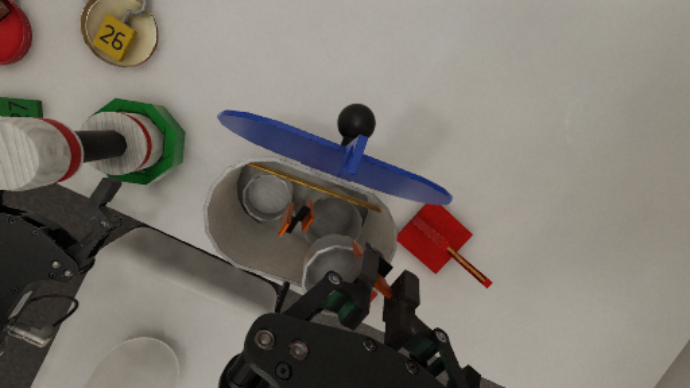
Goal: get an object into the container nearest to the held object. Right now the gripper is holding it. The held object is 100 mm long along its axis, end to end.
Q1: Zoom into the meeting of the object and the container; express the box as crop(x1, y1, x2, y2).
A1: crop(140, 78, 450, 388)
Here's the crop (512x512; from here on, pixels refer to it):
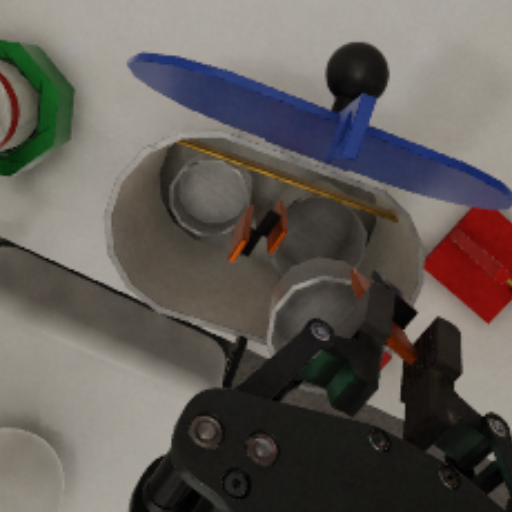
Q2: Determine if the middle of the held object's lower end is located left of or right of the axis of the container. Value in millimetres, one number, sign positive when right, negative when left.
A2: -5.5
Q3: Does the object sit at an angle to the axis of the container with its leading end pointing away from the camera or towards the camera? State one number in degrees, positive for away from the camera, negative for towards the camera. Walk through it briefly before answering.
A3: If it were straight, the object would be seen about 24° from end-on
It's seen about 16° from end-on
Its tail end leans 24 - 16 = 8° towards the camera, so its leading end points away from the camera
Answer: 8
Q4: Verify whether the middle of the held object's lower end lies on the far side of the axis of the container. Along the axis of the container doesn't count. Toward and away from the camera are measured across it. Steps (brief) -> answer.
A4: Leading end at (322, 309), container at (317, 243)
Gap along the axis ≈ 83.5 mm
Pushed straight in, it lands at (310, 252)
Its miss has a component of 7.6 px away from the camera
Scale that way ≈ 1.62 px/mm
Offset = 7.6 / 1.62 = 4.7 mm
Answer: yes
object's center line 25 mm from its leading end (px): (325, 326)
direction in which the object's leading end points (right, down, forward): [-0.08, -0.08, 0.99]
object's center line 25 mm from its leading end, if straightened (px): (327, 334)
